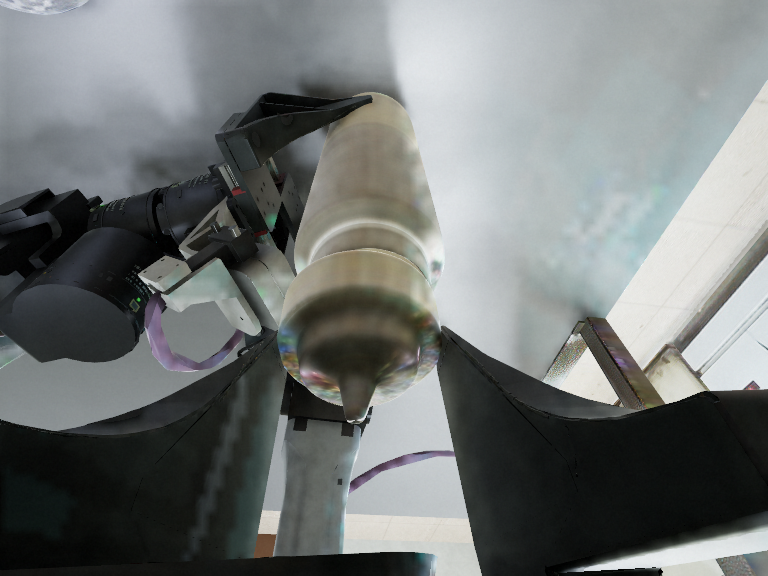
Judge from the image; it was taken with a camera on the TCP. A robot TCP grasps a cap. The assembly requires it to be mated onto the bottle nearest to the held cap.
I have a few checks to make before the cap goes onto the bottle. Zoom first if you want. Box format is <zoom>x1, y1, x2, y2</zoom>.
<zoom>250, 230, 510, 490</zoom>
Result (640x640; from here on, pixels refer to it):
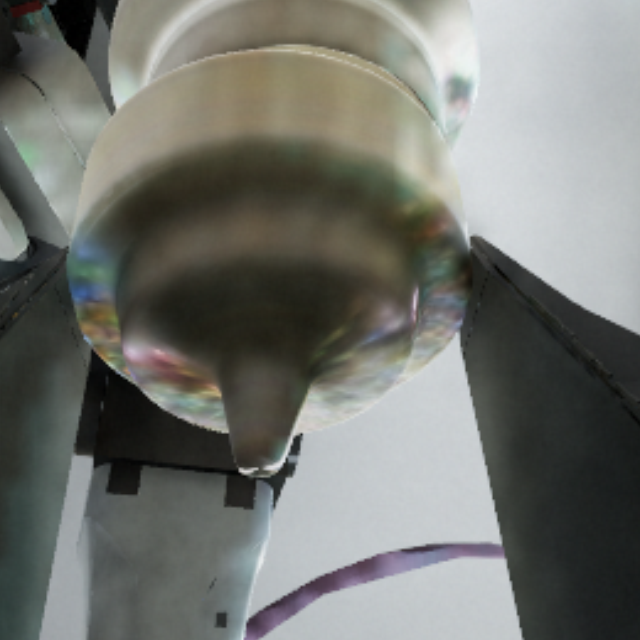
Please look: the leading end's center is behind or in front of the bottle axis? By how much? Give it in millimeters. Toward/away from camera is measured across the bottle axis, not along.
2.6 mm in front
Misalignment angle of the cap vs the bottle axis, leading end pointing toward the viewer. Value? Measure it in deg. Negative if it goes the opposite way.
0
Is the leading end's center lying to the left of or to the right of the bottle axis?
Left
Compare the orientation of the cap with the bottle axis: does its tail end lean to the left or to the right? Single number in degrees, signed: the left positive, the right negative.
-1
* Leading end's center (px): (272, 202)
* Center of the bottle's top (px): (293, 171)
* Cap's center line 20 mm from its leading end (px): (271, 296)
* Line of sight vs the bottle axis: 40°
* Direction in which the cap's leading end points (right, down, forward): [-0.04, -0.63, 0.78]
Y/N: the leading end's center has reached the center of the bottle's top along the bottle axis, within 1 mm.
No
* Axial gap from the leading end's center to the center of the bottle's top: 10.8 mm
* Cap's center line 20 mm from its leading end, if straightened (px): (269, 295)
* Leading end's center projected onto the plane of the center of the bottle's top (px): (274, 159)
